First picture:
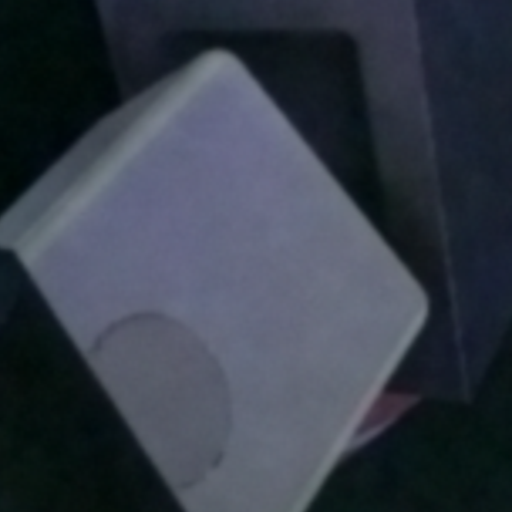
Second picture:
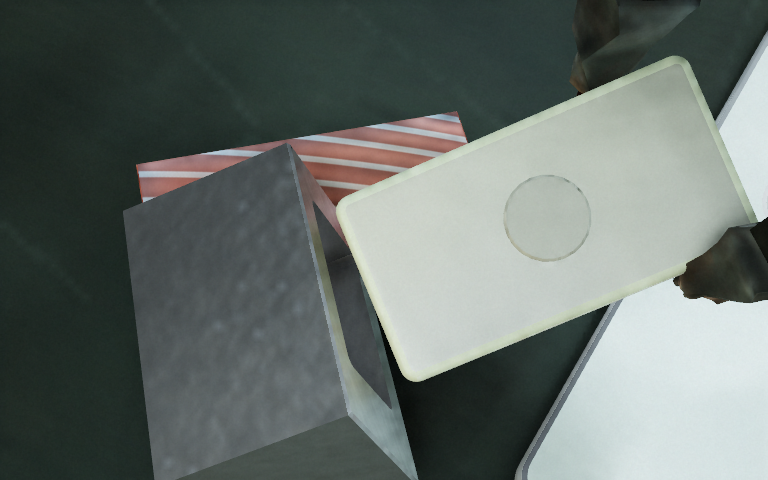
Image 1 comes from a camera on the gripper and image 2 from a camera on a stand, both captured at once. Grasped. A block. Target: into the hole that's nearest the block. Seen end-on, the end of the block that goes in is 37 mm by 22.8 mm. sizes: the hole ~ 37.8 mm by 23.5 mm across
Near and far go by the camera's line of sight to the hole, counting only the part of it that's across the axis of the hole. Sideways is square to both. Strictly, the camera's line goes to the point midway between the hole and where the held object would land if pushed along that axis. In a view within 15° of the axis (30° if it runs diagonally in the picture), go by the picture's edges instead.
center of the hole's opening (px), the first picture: (282, 185)
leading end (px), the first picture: (271, 204)
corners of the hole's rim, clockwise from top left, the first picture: (153, 31), (353, 28), (404, 333), (222, 315)
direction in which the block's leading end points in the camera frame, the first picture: [0.53, -0.59, 0.60]
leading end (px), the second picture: (370, 295)
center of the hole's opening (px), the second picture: (352, 304)
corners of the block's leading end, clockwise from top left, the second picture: (330, 203), (341, 216), (406, 380), (402, 384)
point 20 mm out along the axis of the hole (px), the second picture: (448, 266)
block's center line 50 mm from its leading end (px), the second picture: (612, 198)
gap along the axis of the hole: 4 mm
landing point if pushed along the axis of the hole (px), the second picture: (351, 303)
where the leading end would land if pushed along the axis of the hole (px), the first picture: (286, 185)
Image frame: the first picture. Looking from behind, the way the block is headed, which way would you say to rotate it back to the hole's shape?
Clockwise.
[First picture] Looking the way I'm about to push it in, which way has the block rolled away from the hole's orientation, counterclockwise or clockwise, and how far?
Counterclockwise, 29°.
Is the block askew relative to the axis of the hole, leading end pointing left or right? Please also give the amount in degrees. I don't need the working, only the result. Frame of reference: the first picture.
right, 1°
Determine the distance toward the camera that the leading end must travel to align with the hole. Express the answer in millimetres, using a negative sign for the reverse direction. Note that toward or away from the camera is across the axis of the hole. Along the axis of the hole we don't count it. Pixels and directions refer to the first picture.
0
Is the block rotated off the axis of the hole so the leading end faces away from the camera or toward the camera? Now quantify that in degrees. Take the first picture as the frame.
toward, 8°
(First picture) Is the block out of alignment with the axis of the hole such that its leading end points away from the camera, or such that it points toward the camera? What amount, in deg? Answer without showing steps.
toward, 8°
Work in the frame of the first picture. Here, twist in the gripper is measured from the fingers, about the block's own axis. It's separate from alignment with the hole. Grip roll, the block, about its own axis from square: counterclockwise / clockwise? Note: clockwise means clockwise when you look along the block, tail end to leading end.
counterclockwise
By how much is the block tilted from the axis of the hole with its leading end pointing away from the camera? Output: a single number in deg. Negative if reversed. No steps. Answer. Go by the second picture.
-8
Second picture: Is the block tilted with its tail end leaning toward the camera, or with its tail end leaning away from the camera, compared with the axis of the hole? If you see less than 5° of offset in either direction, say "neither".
away
